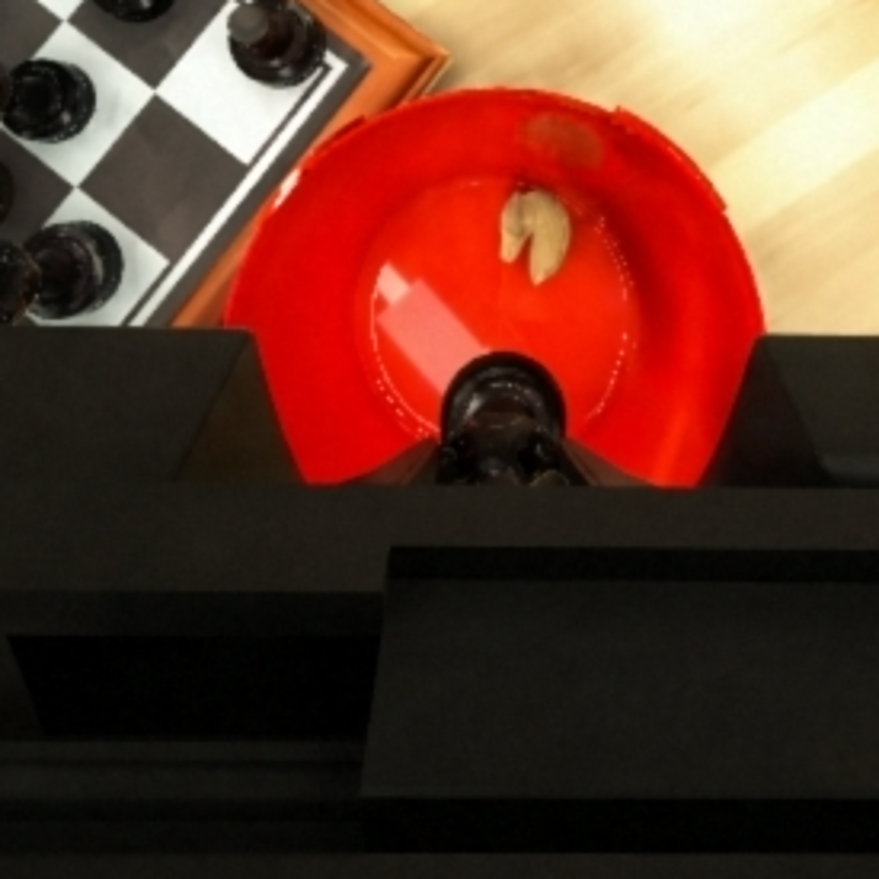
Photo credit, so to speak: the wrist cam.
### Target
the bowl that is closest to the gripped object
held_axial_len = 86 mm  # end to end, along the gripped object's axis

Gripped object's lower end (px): (503, 417)
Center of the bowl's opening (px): (496, 360)
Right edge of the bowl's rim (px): (766, 359)
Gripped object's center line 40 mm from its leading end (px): (505, 475)
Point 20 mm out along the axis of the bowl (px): (496, 380)
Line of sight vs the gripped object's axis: 14.6°

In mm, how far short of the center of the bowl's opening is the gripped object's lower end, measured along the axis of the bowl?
Can't tell exactly when looking along the axis: about 0 to 18 mm. A look from the side would settle it.
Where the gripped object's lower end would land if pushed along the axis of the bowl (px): (503, 413)
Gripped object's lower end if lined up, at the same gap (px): (496, 363)
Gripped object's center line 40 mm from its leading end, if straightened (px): (504, 478)

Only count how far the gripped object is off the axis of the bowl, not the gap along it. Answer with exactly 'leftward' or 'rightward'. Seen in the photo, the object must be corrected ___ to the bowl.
leftward

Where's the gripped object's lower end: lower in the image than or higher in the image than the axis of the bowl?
Lower

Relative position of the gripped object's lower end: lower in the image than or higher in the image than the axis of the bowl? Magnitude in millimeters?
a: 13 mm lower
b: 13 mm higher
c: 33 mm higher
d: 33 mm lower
a

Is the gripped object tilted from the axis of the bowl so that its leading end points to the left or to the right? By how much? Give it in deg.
Left, 0.1°
